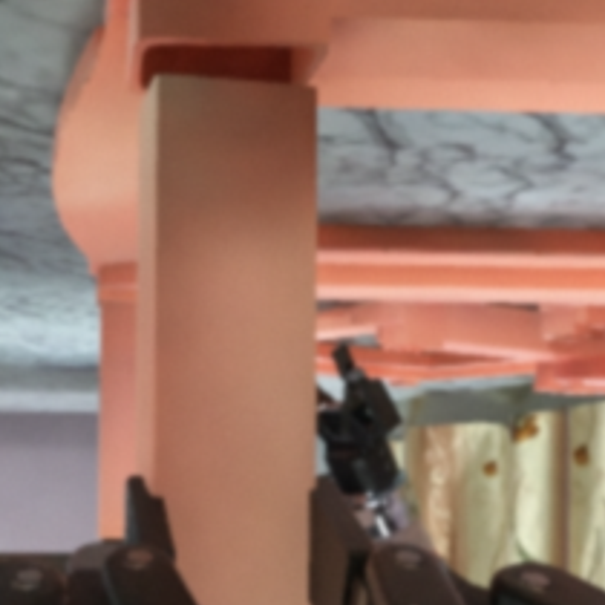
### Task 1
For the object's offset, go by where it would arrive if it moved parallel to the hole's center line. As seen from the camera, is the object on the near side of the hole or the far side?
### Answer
far

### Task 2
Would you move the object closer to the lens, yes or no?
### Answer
Yes

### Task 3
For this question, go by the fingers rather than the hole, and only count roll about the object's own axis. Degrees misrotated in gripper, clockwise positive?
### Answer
+7°

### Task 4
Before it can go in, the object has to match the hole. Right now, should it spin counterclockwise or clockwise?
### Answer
counterclockwise

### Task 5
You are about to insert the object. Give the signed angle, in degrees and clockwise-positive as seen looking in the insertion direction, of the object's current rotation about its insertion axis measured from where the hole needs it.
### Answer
+7°

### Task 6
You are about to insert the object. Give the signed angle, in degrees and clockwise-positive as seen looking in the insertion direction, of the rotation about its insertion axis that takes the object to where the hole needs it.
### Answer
-7°
